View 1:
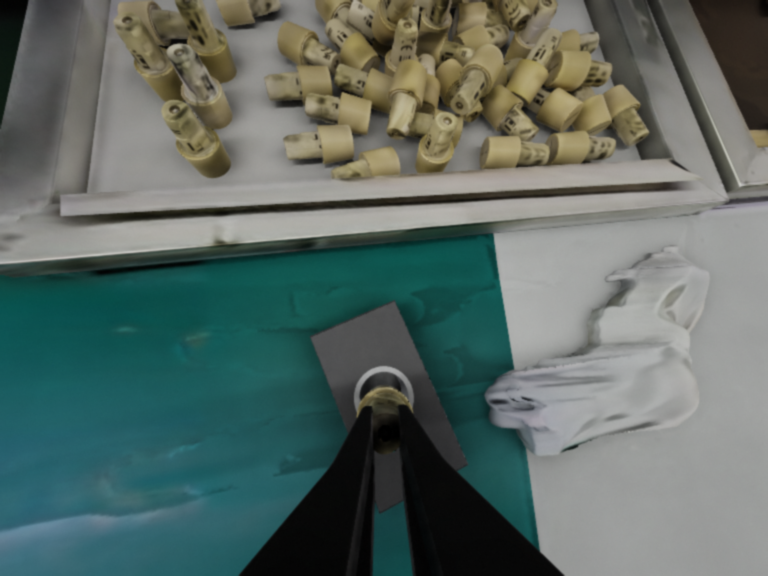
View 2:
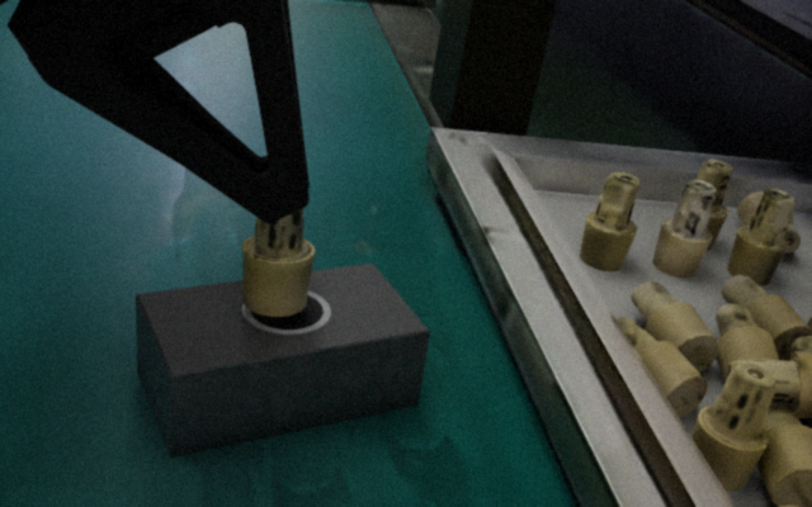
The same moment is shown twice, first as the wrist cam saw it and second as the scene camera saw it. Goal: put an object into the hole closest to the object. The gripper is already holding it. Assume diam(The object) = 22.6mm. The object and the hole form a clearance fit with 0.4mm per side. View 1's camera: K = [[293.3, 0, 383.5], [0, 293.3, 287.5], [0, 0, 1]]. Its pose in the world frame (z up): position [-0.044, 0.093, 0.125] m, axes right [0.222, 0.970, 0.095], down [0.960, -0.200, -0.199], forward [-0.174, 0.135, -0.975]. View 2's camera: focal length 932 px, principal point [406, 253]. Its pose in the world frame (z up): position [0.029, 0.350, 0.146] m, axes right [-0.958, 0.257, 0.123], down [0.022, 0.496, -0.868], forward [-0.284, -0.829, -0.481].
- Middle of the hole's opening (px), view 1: [384, 397]
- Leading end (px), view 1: [384, 407]
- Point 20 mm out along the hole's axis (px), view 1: [388, 405]
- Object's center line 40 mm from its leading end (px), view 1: [385, 432]
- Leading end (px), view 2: [274, 302]
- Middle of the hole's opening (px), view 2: [286, 309]
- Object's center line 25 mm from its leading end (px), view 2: [280, 231]
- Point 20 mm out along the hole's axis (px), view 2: [290, 255]
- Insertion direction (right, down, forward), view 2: [-0.12, 0.87, 0.48]
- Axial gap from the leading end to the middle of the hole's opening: 2 mm
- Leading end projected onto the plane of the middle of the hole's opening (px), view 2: [274, 308]
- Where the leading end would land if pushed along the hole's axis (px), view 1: [384, 406]

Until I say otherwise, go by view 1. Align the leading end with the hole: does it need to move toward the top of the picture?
Yes

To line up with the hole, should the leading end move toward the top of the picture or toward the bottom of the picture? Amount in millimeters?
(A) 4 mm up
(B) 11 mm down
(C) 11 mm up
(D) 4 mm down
A

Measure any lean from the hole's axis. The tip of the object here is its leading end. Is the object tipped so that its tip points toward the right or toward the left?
Its tip points toward the right.

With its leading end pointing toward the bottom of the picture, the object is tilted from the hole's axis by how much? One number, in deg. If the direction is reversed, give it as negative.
0
